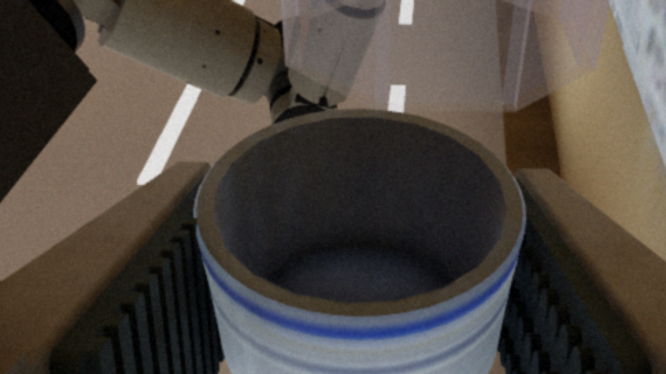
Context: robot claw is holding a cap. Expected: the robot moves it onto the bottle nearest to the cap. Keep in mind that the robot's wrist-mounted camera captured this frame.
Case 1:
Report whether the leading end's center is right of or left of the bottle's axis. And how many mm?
left, 7 mm

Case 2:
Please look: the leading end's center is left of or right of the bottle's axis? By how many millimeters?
left, 7 mm

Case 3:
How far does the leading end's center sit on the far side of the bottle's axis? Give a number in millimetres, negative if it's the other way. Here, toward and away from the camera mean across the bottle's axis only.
-2

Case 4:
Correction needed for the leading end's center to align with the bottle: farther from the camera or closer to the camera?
farther

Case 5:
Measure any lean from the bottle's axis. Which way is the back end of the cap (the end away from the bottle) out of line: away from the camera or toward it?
Away from the camera

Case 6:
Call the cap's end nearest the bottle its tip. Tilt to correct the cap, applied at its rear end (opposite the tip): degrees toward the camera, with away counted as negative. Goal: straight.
5°
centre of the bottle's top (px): [439, 41]
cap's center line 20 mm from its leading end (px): [360, 332]
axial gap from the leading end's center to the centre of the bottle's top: 15 mm
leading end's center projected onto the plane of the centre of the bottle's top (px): [359, 49]
